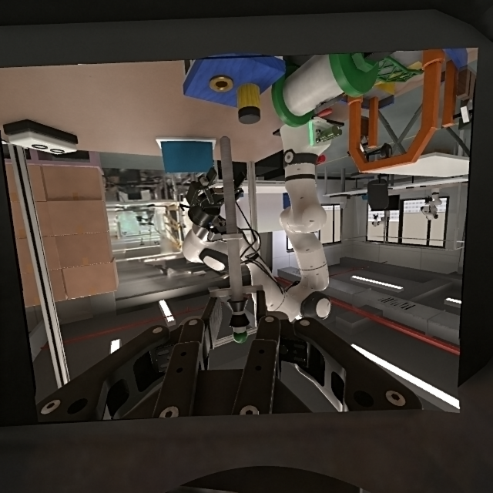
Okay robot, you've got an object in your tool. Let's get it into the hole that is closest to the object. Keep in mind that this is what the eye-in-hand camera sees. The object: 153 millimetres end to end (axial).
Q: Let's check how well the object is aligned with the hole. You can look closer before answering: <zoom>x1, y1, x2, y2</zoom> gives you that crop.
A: <zoom>150, 50, 270, 170</zoom>
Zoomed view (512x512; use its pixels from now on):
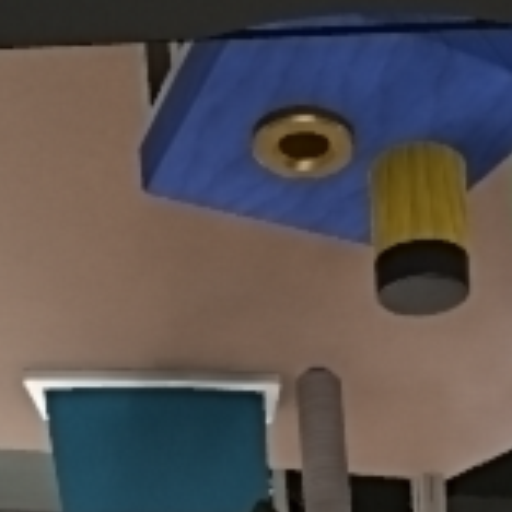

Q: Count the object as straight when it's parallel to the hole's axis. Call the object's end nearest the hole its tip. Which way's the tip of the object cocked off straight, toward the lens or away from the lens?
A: Away

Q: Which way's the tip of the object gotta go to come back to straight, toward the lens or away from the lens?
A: Toward

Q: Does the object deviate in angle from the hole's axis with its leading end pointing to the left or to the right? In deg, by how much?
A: 1° left

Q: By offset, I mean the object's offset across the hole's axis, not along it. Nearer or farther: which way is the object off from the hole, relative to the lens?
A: Farther

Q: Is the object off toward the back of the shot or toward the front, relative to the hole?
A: Toward the back

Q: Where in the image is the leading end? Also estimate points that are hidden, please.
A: (317, 372)

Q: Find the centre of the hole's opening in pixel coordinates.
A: (304, 151)

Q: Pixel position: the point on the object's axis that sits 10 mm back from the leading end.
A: (321, 430)

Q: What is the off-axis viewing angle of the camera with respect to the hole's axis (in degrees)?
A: 62

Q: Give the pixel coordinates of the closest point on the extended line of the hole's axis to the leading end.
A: (318, 364)
